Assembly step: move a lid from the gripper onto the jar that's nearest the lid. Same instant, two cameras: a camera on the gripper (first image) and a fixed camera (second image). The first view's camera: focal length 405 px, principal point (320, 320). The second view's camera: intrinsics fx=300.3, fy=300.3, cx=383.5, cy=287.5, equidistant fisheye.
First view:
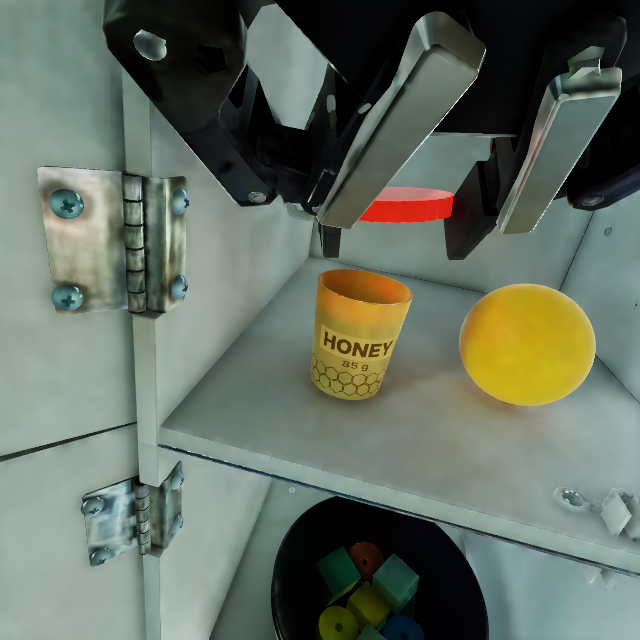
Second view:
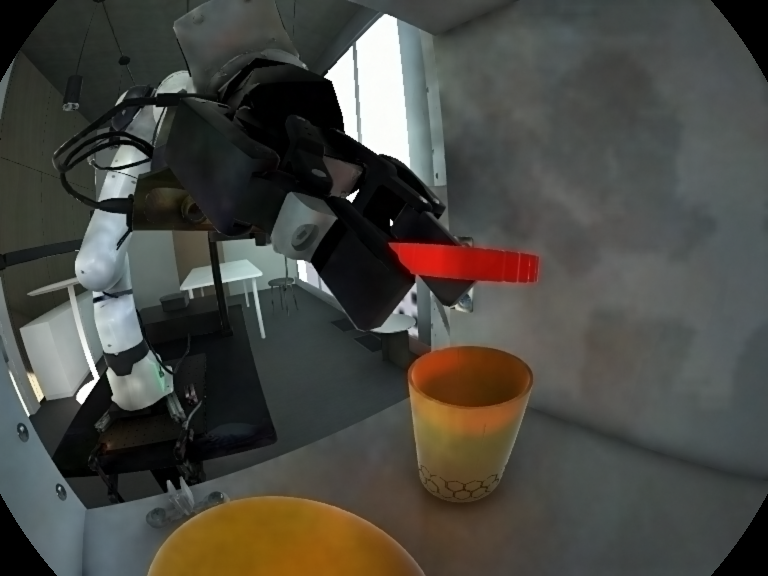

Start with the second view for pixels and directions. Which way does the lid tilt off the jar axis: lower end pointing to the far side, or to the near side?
near side

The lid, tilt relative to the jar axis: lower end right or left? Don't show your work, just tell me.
left

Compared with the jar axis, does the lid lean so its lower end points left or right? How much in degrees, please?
left, 5°
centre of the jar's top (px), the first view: (365, 285)
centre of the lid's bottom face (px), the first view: (390, 212)
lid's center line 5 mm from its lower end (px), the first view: (391, 199)
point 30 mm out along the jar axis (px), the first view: (378, 221)
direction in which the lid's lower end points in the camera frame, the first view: [0.01, 0.91, 0.41]
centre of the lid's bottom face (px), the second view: (457, 273)
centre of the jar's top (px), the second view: (471, 371)
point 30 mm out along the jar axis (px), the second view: (474, 289)
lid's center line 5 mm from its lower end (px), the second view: (459, 257)
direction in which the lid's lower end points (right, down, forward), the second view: [-0.06, 0.99, 0.12]
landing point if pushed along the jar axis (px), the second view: (456, 372)
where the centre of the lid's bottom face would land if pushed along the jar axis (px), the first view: (372, 289)
